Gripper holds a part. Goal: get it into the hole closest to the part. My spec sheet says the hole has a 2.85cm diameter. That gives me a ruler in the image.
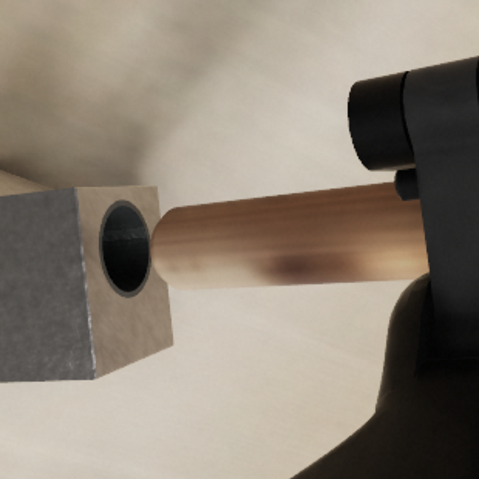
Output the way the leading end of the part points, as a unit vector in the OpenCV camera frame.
[-0.86, 0.09, 0.51]
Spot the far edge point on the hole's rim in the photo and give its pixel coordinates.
(148, 246)
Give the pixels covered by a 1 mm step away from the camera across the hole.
1.6
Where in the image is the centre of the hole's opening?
(126, 248)
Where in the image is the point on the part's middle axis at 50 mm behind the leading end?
(305, 238)
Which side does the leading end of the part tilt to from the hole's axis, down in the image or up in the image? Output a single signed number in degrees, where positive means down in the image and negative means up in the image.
0
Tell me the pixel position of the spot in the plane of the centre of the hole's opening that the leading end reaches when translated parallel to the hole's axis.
(126, 253)
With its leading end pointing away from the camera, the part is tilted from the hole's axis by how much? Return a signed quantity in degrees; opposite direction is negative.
+13
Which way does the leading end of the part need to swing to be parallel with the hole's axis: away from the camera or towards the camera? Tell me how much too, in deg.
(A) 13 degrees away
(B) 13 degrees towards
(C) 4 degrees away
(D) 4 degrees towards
B
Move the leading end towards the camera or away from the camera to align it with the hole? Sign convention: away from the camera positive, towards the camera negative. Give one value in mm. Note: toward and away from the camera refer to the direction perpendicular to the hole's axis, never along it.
0
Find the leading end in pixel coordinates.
(173, 249)
